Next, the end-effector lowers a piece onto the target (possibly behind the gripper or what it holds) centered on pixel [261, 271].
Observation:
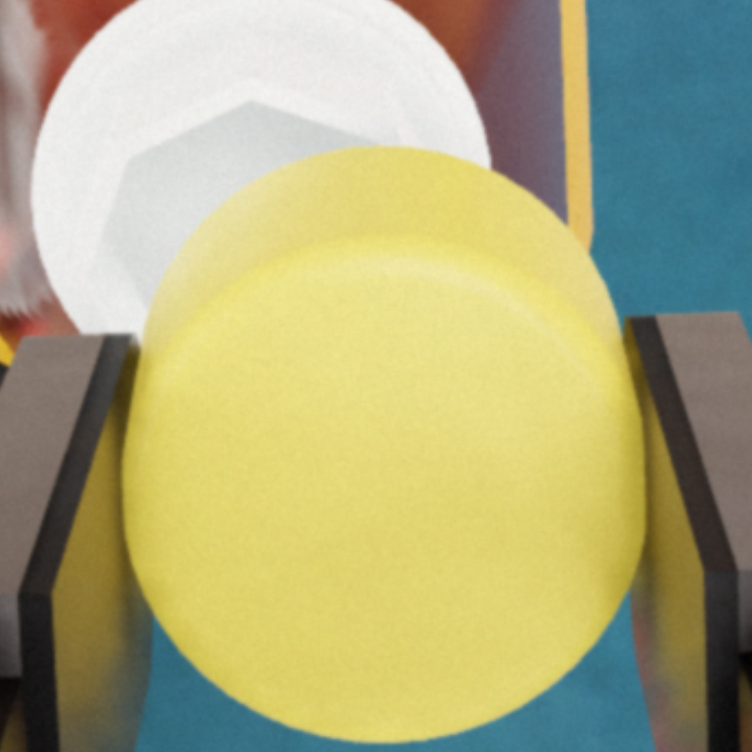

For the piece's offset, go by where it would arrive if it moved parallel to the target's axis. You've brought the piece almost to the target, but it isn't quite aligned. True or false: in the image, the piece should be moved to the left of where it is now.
True
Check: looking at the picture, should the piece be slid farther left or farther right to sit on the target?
Farther left
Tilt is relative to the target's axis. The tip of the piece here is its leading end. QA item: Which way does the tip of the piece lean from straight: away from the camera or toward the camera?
The tip leans 2° toward the camera.
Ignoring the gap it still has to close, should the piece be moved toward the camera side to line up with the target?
Yes
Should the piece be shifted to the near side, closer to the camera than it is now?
Yes
